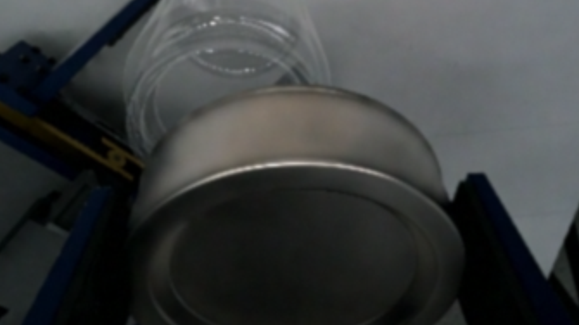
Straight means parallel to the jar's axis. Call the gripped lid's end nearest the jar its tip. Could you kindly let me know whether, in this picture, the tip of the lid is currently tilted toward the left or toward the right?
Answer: The tip is tilted toward the right.
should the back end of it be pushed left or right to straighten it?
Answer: right
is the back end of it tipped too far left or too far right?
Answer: left
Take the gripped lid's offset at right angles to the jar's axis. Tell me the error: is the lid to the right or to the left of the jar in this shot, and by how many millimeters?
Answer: To the right, 17.8 millimeters
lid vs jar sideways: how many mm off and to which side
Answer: 17.8 mm, right
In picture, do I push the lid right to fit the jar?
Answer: No
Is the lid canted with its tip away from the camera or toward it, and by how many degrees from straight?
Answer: Tip toward the camera, 2.1°
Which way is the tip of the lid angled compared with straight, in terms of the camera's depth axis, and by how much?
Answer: Toward the camera, 2.1°
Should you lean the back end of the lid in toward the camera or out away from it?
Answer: toward
